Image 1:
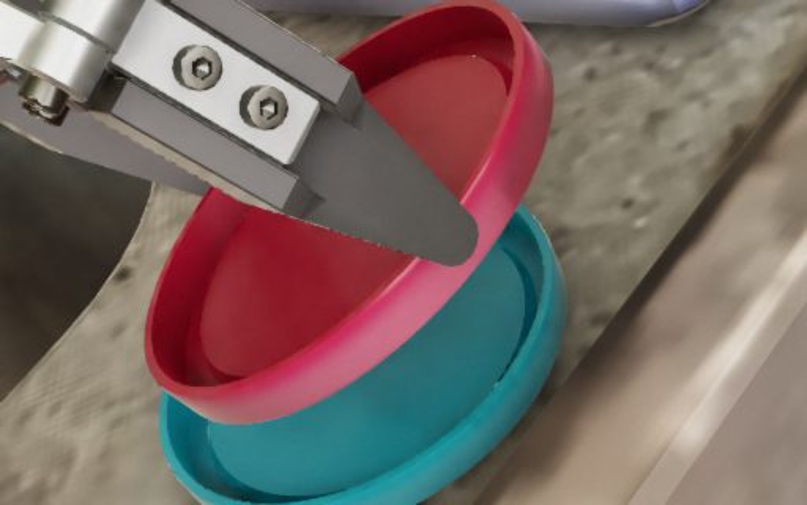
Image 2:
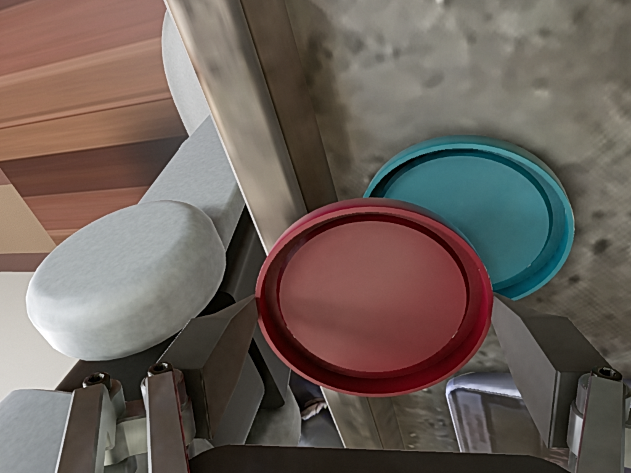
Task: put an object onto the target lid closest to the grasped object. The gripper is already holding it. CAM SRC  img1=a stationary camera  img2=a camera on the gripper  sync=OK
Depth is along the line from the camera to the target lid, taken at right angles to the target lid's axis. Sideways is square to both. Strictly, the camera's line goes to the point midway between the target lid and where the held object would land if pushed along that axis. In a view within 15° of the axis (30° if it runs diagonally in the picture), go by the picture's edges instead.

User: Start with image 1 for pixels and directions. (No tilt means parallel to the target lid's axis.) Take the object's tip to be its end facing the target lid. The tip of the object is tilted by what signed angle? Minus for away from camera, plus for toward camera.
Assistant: +8°

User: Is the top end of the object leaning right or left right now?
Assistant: Left

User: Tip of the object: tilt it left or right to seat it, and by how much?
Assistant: Left by 13°

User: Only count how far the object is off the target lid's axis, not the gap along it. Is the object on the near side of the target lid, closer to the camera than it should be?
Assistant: Yes

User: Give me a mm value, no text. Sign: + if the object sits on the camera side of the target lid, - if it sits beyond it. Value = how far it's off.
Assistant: 25

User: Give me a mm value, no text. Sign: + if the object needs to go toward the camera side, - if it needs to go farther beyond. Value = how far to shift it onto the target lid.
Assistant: -25

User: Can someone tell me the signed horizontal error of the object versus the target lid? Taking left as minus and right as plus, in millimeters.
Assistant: +12 mm
